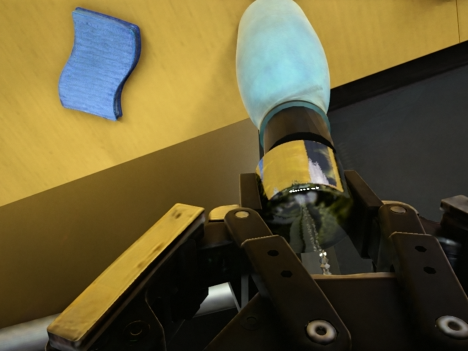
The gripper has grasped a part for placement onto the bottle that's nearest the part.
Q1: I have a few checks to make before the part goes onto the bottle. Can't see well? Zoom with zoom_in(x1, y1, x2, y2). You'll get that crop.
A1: zoom_in(210, 80, 370, 240)
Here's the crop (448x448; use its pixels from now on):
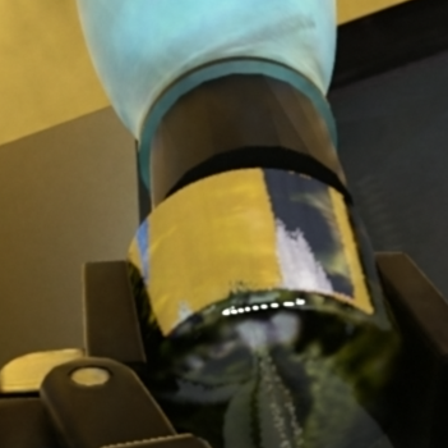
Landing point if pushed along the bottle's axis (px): (240, 239)

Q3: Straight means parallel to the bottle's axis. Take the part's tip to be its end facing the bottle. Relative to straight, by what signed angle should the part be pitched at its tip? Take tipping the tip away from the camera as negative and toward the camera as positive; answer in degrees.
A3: -7°

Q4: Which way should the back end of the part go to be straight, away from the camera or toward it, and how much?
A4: Toward the camera, 7 degrees.

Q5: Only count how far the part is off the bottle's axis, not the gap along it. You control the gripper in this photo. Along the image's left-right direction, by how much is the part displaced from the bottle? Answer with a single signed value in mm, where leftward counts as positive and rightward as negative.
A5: +2.4 mm

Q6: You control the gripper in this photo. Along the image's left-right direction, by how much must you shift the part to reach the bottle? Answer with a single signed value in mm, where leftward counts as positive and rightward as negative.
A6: -2.4 mm
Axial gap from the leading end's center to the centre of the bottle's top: 8.0 mm
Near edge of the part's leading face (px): (225, 170)
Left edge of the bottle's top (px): (155, 255)
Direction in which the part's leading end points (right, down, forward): [0.01, -0.65, 0.76]
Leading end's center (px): (246, 266)
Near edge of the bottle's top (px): (237, 147)
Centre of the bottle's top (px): (254, 235)
